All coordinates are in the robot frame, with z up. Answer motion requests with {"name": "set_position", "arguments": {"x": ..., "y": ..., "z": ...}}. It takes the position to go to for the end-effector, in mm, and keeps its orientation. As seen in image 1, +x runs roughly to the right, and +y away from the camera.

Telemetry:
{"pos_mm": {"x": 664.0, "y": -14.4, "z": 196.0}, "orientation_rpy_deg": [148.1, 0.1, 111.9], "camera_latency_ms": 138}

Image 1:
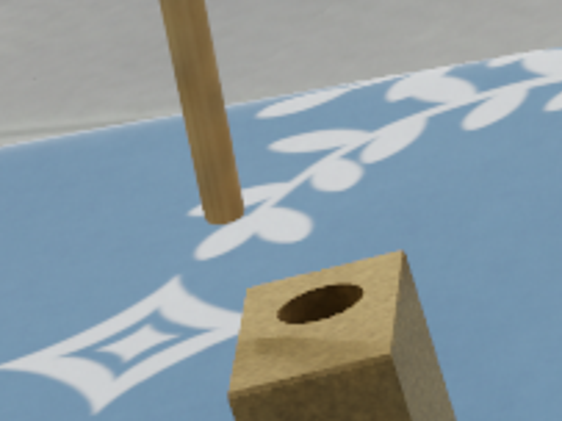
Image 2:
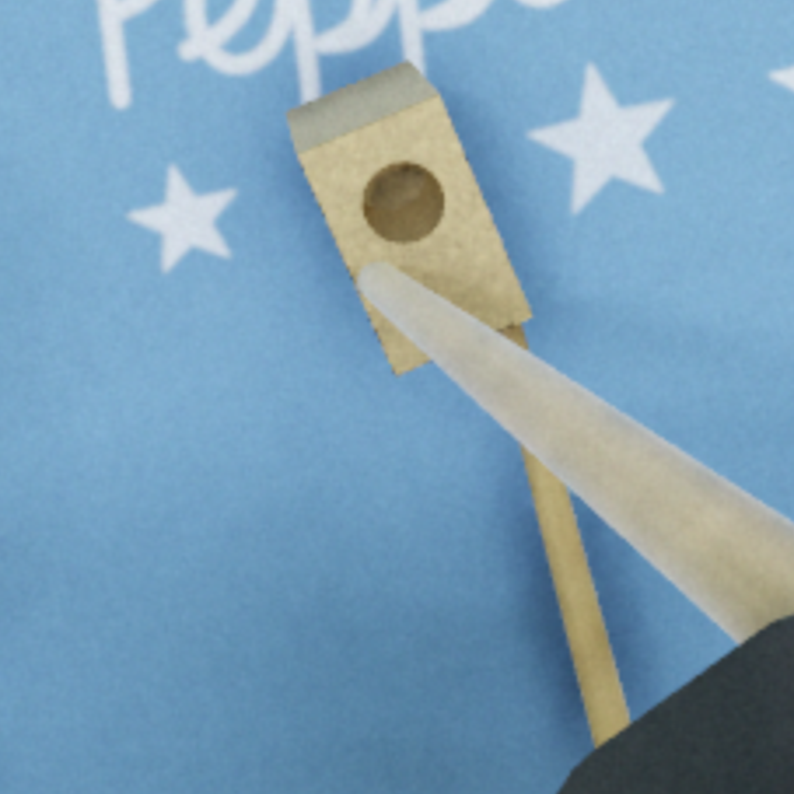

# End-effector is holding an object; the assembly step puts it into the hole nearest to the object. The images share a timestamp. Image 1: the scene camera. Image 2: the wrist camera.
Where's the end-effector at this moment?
{"x": 664.0, "y": -14.4, "z": 196.0}
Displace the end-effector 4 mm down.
{"name": "set_position", "arguments": {"x": 664.0, "y": -14.4, "z": 192.0}}
